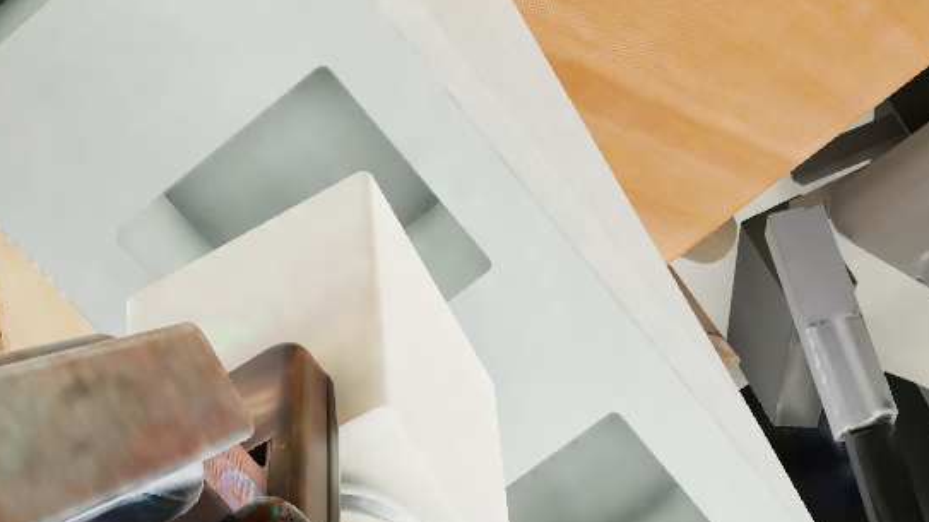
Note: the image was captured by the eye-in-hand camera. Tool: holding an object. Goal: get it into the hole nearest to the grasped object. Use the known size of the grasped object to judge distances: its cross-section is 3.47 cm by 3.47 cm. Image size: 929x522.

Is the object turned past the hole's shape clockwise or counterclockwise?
clockwise
